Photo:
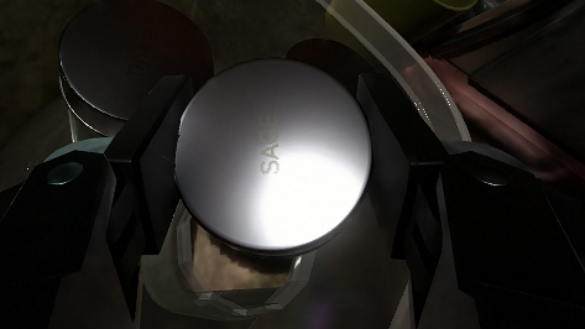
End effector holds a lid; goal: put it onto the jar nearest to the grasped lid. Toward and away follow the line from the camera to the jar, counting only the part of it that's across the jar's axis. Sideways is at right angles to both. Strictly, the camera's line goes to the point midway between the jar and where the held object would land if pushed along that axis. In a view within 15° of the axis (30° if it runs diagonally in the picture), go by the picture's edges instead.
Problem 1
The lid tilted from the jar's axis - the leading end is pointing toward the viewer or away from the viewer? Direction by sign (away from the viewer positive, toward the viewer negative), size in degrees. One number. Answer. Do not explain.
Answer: 26
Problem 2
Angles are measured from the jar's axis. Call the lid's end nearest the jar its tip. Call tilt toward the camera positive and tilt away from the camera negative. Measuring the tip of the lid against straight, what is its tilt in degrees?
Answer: -26°
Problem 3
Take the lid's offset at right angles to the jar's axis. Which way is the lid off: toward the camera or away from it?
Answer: Away from the camera, 7.2 mm.
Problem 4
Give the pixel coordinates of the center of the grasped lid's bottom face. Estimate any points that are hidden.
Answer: [273, 161]
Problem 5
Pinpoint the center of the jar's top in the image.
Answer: [253, 233]
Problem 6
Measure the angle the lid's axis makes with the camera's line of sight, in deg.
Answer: 15
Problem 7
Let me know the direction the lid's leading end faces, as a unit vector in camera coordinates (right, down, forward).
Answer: [0.13, 0.40, 0.91]
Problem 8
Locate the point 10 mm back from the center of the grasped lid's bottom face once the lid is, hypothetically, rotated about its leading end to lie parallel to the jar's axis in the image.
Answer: [291, 147]
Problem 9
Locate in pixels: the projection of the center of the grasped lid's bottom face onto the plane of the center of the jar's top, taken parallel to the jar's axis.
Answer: [251, 178]
